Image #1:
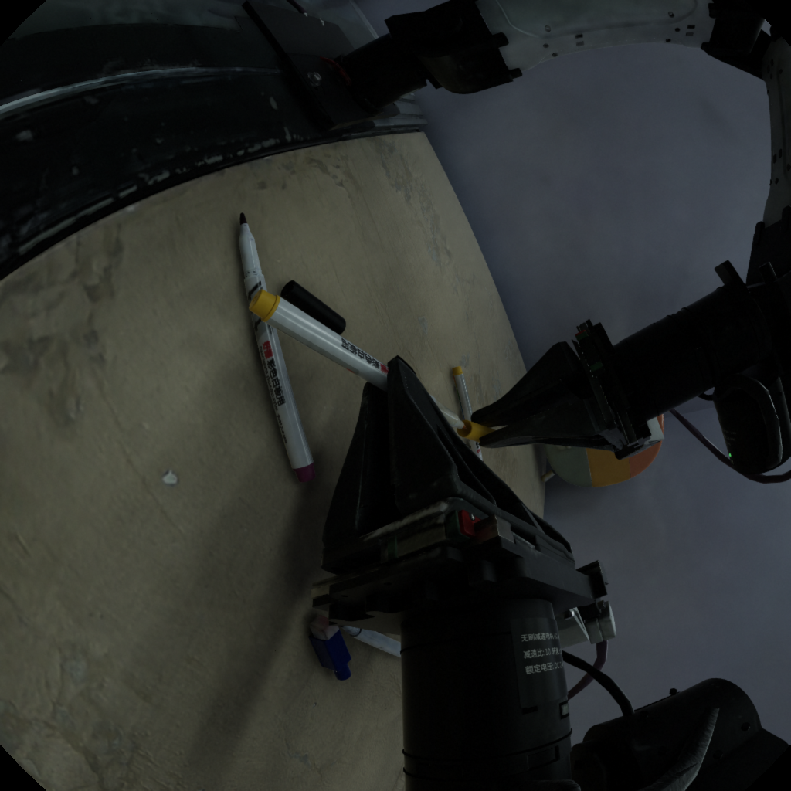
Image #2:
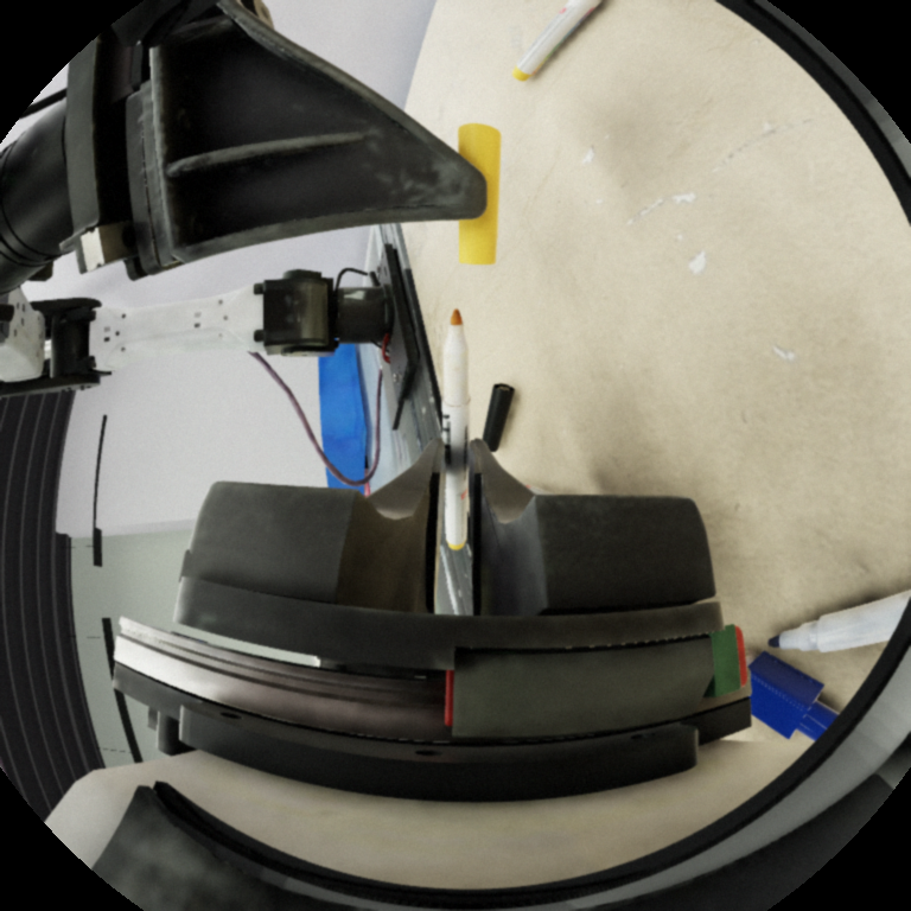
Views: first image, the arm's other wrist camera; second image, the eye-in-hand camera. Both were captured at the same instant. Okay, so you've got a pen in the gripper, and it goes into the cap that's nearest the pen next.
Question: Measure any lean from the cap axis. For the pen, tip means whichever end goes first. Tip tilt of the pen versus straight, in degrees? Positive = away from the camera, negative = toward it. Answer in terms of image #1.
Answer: -8°
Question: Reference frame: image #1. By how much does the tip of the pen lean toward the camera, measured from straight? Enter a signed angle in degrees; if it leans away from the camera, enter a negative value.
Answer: 8°
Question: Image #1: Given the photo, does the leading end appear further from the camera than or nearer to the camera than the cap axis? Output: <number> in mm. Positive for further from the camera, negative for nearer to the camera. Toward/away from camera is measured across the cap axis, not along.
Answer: -8.2
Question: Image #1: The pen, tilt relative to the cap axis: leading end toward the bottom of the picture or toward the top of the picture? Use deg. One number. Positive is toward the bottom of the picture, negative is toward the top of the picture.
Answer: 8
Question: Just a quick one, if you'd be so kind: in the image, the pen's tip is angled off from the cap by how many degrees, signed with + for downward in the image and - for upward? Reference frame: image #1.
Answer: +8°
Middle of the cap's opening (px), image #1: (464, 428)
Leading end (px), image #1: (465, 428)
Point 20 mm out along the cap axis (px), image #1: (447, 422)
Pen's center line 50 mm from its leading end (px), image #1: (408, 392)
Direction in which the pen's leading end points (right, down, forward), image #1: [0.67, 0.40, 0.62]
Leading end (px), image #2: (456, 309)
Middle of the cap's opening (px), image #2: (477, 262)
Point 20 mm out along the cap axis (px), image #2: (476, 325)
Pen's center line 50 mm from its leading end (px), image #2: (456, 432)
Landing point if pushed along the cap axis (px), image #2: (456, 264)
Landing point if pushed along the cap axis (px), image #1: (475, 431)
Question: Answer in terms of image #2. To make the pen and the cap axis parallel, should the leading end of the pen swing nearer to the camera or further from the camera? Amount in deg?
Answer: Further, 12°
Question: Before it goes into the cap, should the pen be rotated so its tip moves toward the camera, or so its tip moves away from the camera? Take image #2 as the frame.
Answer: It should be rotated so its tip moves away from the camera.
